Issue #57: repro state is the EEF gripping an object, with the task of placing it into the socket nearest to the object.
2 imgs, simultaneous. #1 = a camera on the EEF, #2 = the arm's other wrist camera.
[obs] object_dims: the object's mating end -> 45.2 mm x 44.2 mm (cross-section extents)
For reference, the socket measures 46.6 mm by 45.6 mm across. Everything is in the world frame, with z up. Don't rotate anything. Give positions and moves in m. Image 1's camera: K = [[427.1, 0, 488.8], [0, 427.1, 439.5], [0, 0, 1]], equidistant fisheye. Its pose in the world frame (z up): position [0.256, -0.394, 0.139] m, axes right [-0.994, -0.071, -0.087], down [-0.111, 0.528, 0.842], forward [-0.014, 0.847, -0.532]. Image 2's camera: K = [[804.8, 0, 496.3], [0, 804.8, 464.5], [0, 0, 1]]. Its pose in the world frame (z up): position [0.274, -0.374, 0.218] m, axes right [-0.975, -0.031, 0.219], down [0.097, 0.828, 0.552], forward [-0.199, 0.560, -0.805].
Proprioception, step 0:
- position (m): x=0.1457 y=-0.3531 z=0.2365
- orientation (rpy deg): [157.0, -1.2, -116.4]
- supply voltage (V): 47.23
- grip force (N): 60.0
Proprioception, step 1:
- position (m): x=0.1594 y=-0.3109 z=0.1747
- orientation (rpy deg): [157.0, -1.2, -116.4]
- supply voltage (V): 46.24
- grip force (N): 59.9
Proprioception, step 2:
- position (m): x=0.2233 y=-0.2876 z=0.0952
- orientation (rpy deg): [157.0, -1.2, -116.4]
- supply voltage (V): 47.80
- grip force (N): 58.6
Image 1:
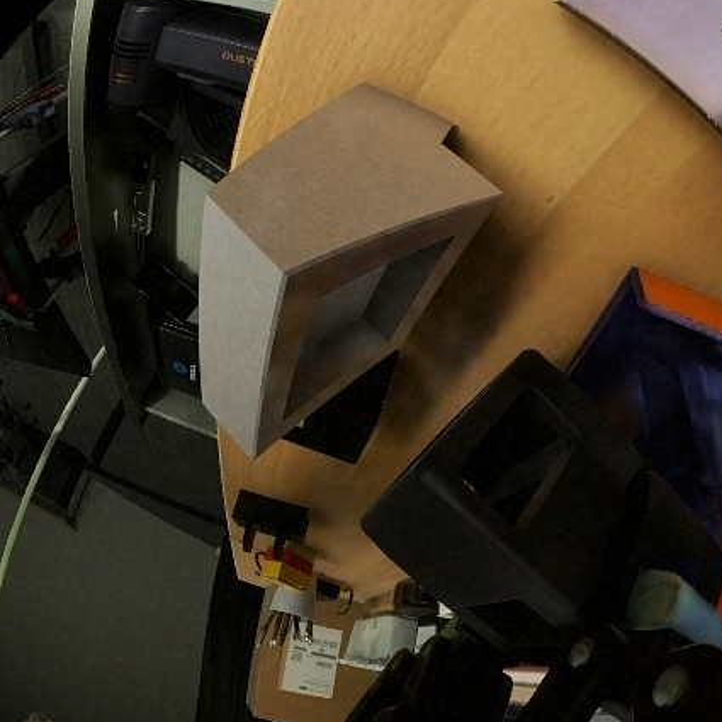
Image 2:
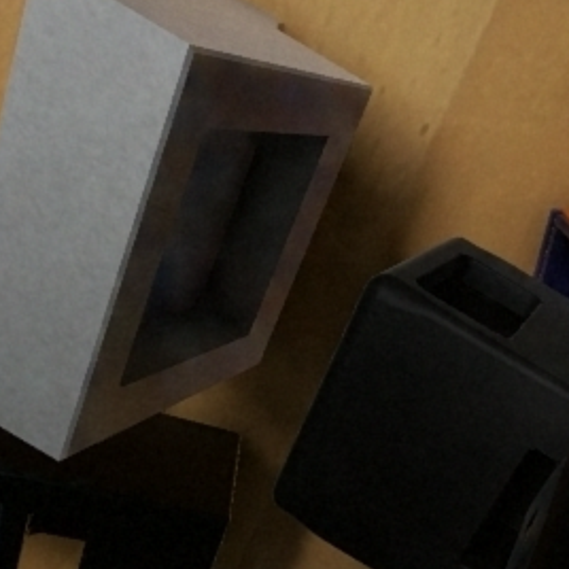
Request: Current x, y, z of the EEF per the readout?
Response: x=0.2233 y=-0.2876 z=0.0952
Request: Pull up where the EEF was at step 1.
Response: x=0.1594 y=-0.3109 z=0.1747
